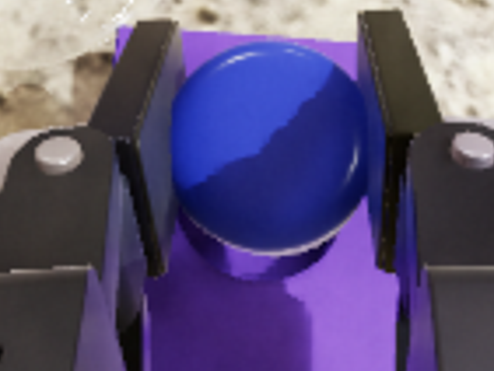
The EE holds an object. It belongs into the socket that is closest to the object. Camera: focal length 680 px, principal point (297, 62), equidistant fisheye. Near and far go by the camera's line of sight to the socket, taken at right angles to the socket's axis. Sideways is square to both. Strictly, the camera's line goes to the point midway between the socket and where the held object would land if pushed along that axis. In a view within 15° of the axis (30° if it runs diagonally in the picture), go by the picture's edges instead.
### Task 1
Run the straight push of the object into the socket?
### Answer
Not yet. Tilt the object's upper end 6 deg right and 16 deg away from the camera, pivoting on its leading end. Then slide it straight in.
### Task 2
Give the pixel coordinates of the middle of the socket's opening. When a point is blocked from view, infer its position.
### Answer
(260, 196)
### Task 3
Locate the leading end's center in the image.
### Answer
(273, 160)
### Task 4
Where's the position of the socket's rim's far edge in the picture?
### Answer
(291, 126)
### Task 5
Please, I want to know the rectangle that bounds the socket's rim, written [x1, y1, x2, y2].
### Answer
[174, 119, 344, 281]
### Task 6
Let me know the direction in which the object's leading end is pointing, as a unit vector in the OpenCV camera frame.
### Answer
[0.01, 0.30, 0.96]
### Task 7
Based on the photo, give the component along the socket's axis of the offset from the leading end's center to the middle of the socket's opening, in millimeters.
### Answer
19 mm
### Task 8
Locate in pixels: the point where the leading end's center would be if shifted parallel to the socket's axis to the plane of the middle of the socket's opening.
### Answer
(257, 197)
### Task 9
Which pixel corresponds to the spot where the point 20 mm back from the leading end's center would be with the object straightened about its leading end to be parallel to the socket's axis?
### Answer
(296, 108)
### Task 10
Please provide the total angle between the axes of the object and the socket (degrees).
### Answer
17 deg
